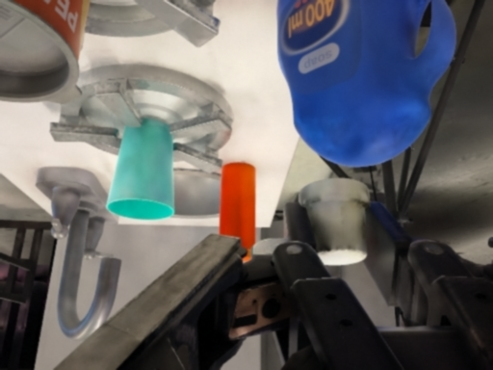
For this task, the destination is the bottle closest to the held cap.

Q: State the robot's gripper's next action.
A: Swing the held cap's back end 4 degrees to the far side, pivoting on its leading end. Move the held cap 0.014 m right and 0.010 m to the far side. Then guide it straight on.
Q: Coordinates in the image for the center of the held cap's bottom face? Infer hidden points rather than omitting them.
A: [333, 192]
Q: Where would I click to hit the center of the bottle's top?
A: [368, 160]
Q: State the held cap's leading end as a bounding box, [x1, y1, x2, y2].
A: [298, 177, 368, 206]
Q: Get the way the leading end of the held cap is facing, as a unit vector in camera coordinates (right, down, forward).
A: [0.01, -0.90, 0.43]
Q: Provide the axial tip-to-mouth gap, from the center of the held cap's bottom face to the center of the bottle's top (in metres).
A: 0.016 m
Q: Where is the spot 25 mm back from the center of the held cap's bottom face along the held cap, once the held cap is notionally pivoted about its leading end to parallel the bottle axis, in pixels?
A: [337, 259]
